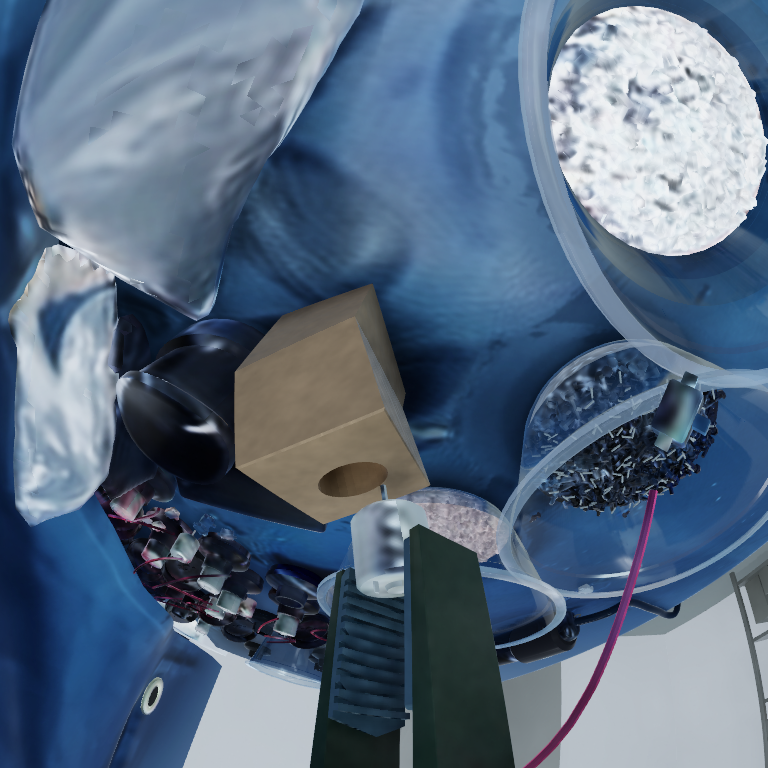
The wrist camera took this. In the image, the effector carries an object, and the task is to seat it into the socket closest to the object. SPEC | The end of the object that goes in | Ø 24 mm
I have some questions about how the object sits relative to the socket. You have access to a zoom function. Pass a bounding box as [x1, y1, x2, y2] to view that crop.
[210, 390, 510, 690]
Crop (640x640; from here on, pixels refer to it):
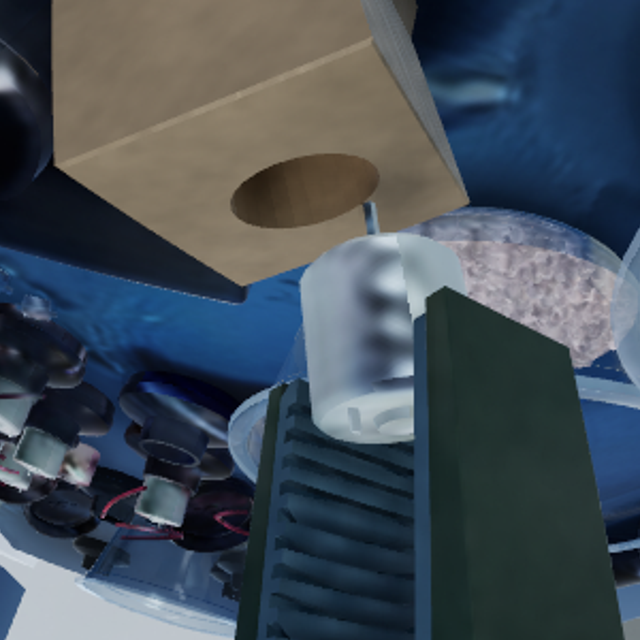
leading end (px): (369, 204)
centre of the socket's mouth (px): (305, 193)
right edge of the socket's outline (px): (379, 174)
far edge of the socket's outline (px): (315, 224)
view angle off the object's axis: 55 degrees
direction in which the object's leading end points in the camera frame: [-0.13, -0.63, 0.77]
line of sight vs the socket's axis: 63 degrees
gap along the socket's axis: 7 mm
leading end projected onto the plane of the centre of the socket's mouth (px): (358, 168)
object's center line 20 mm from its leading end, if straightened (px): (402, 320)

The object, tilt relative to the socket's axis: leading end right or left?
right

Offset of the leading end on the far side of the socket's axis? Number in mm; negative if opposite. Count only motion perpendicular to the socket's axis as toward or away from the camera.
-4

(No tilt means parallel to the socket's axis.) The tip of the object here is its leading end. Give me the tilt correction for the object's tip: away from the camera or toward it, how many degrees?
Toward the camera, 10°

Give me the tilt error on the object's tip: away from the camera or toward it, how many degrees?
Away from the camera, 10°
